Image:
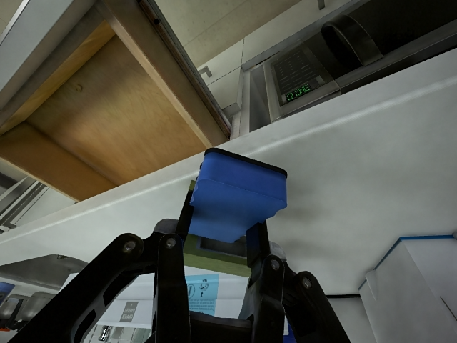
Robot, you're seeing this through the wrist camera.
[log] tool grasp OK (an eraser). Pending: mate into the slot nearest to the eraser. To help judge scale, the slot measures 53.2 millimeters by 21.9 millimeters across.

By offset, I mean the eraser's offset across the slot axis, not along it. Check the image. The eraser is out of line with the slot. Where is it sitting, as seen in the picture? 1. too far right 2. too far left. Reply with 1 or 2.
2
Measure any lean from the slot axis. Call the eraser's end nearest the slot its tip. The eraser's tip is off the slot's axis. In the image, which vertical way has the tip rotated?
Up
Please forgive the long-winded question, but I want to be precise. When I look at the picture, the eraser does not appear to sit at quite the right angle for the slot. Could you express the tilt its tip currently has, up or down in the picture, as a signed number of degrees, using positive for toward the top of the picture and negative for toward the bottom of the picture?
+9°
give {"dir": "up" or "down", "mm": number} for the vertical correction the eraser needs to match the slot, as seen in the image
{"dir": "down", "mm": 9.7}
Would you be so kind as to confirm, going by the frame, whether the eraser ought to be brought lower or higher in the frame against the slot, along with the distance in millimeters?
Lower, 9.7 mm
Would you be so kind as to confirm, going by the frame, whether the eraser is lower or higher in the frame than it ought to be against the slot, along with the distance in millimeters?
Higher, 9.7 mm
